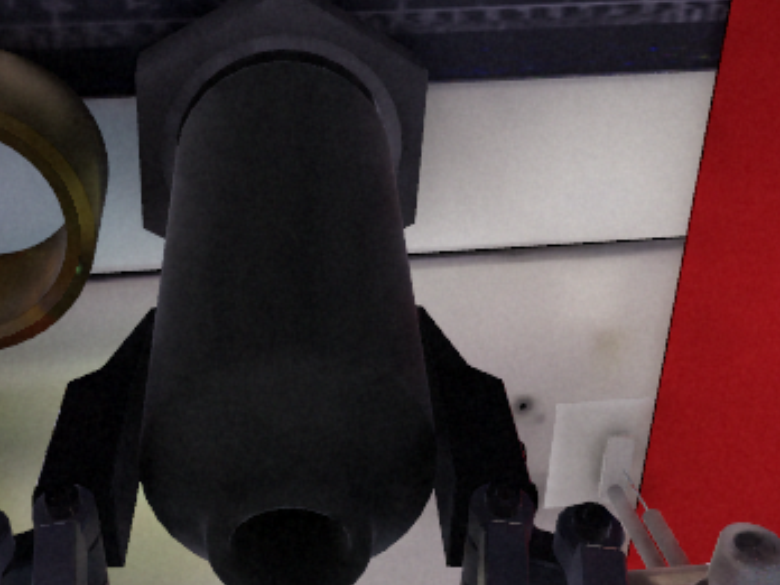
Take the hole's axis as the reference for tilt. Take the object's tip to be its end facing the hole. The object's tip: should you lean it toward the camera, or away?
away
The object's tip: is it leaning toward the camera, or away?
toward
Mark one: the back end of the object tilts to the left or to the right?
left
